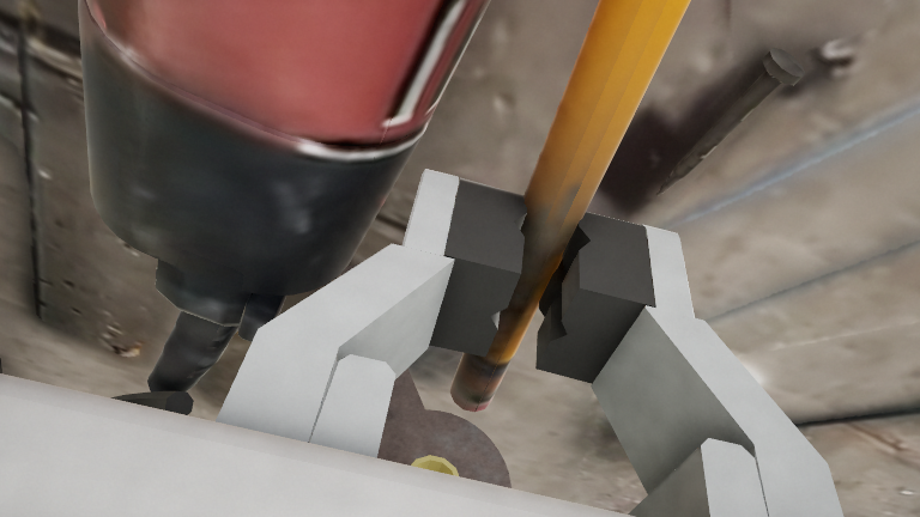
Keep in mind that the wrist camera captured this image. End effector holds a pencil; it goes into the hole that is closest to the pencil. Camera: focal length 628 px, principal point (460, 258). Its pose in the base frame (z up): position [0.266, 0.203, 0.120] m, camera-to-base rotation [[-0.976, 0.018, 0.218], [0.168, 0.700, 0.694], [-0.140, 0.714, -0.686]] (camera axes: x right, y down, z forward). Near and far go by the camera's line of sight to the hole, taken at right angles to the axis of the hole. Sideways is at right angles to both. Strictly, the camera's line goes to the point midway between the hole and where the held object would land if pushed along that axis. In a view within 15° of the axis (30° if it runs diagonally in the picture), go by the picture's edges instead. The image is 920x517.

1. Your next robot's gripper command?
Move the pencil 4.4 mm to the near side. Then guide it straight in.

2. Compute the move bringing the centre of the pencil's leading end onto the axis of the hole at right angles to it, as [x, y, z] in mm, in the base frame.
[0.9, -0.4, 4.2]

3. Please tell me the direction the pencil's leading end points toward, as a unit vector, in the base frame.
[0.37, 0.93, 0.00]

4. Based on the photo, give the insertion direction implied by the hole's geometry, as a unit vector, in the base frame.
[0.36, 0.93, 0.00]

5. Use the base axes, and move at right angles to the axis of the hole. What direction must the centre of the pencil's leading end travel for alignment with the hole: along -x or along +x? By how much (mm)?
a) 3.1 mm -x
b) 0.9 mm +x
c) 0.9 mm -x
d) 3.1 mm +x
b

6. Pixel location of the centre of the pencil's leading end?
(469, 397)

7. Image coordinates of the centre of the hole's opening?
(432, 483)

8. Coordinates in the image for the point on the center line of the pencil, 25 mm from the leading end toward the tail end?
(501, 322)

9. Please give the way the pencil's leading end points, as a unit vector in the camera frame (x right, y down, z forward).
[-0.21, 0.65, 0.73]

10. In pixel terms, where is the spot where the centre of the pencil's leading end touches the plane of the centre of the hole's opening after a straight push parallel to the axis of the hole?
(440, 466)

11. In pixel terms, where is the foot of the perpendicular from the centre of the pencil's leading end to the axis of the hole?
(460, 415)

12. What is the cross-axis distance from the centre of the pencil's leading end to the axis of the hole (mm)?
4.4

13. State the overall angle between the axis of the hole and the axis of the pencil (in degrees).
1
